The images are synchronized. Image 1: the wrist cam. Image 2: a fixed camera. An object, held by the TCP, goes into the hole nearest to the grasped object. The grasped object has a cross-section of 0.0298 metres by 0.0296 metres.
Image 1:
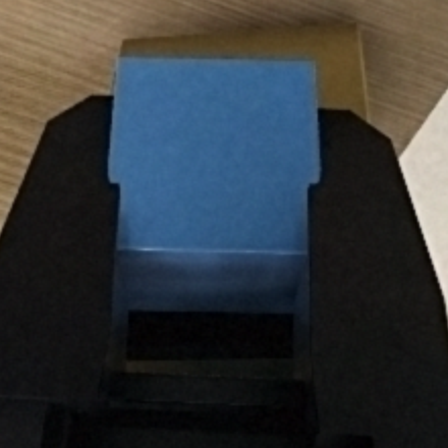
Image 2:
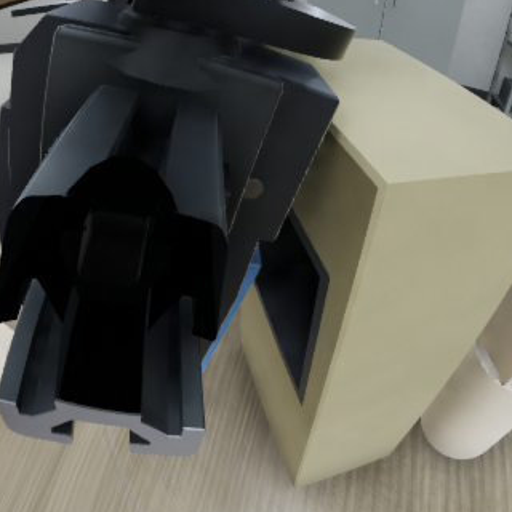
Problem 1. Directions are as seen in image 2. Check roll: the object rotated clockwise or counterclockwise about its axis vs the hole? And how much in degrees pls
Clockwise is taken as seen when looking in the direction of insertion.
counterclockwise, 2°

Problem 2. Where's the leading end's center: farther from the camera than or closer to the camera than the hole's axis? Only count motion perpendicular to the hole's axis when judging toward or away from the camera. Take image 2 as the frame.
farther

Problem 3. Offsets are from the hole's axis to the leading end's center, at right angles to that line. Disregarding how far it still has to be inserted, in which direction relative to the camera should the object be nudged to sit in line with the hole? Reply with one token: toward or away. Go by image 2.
toward

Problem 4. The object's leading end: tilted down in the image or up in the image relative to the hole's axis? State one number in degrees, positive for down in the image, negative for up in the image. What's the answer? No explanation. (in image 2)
23

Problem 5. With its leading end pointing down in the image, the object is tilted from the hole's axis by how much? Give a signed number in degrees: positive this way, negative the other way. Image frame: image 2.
23

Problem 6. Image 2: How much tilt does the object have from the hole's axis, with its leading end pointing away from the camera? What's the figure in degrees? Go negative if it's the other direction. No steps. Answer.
10

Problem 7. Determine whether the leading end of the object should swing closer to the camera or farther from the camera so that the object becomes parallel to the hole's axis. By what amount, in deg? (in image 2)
closer, 10°

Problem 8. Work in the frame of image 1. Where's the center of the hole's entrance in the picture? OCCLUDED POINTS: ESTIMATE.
[199, 260]

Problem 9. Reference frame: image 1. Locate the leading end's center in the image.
[212, 222]

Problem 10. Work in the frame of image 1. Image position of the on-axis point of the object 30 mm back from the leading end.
[214, 149]

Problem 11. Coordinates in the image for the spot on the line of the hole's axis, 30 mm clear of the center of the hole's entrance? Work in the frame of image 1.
[171, 133]

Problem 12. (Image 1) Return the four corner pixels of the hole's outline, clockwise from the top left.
[121, 194], [296, 186], [297, 343], [88, 347]

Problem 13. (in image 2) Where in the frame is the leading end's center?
[223, 269]

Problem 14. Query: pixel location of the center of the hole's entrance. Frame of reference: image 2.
[276, 275]

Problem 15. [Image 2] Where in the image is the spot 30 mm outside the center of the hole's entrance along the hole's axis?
[122, 301]

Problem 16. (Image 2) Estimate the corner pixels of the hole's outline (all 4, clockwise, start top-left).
[257, 155], [320, 277], [298, 391], [253, 274]

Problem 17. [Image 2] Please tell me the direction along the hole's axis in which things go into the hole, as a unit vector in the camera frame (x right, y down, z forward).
[0.92, -0.14, 0.36]

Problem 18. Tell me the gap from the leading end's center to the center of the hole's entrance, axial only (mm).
9.7 mm

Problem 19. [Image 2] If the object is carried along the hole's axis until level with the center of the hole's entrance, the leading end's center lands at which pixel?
[271, 261]

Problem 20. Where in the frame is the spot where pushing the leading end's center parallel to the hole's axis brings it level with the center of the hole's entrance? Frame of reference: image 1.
[220, 261]

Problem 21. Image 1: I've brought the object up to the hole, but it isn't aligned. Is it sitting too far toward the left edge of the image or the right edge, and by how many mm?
The right edge, 3.5 mm
